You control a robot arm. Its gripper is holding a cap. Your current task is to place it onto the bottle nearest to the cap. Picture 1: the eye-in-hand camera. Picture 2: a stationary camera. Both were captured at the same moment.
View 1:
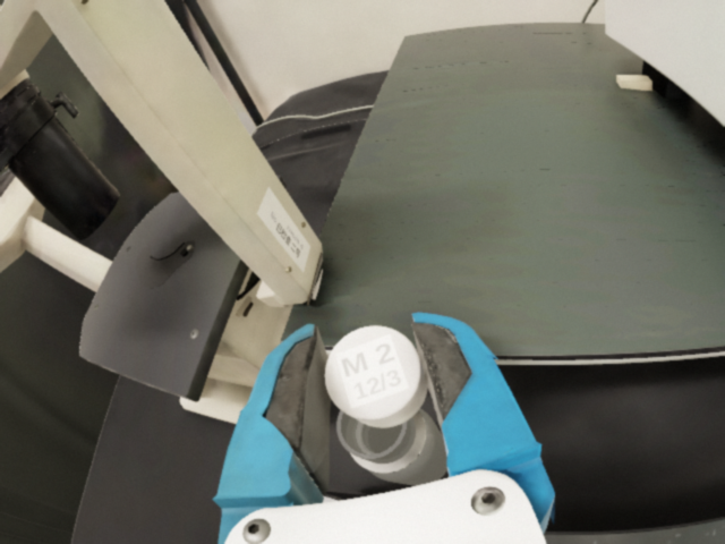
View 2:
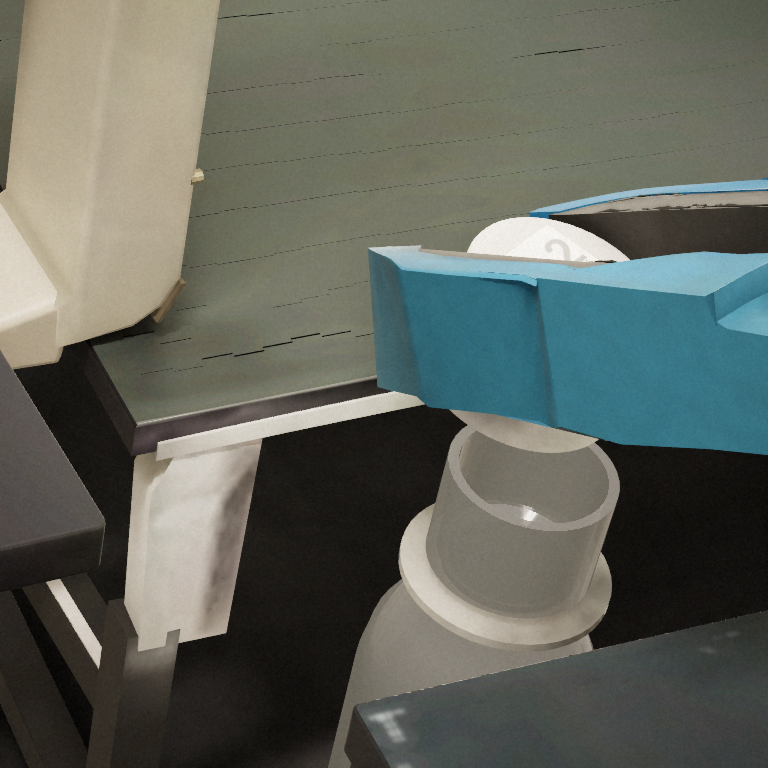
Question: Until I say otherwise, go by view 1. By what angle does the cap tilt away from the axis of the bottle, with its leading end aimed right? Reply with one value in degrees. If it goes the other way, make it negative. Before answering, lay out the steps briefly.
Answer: Leading end at [383, 384]
20 mm back along its center line: [374, 374]
If it were straight, that would be at [371, 369]
The difference has a component of 2.8 px right
At about 2.33 px/mm, that's 2.8 / 2.33 = 1.2 mm
Its tail end leans asin(1.2 / 20) = 3° that way, so its leading end points left
Answer: -3
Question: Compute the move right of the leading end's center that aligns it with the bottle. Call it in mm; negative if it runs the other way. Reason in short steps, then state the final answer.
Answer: Leading end at [383, 384], bottle at [370, 423]
Gap along the axis ≈ 8.1 mm
Pushed straight on, it lands at [387, 389]
Its miss has a component of 17.7 px right
Scale that way ≈ 2.02 px/mm
Offset = 17.7 / 2.02 = 8.8 mm
Answer: -8.8
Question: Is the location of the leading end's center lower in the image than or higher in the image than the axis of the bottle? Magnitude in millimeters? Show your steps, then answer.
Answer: Leading end at [383, 384], bottle at [370, 423]
Gap along the axis ≈ 8.1 mm
Pushed straight on, it lands at [387, 389]
Its miss has a component of 32.6 px up in the image
Scale that way ≈ 1.96 px/mm
Offset = 32.6 / 1.96 = 16.6 mm
Answer: 16.6 mm higher
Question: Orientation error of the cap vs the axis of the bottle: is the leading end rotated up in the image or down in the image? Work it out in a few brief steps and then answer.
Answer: Leading end at [383, 384]
20 mm back along its center line: [374, 374]
If it were straight, that would be at [371, 369]
The difference has a component of 5.4 px down in the image
At about 2.22 px/mm, that's 5.4 / 2.22 = 2.4 mm
Its tail end leans asin(2.4 / 20) = 7° that way, so its leading end points up in the image
Answer: Up
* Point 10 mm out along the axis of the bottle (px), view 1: [364, 418]
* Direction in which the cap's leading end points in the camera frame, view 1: [0.24, 0.48, 0.84]
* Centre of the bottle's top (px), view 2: [534, 470]
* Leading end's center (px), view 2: [518, 379]
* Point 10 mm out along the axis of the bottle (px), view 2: [545, 433]
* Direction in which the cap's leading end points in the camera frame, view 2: [-0.30, 0.71, 0.64]
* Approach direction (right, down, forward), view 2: [-0.18, 0.77, 0.62]
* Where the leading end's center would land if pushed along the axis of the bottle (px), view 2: [510, 409]
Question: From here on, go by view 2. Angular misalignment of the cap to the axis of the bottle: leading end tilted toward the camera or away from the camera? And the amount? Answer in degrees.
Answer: 1° away
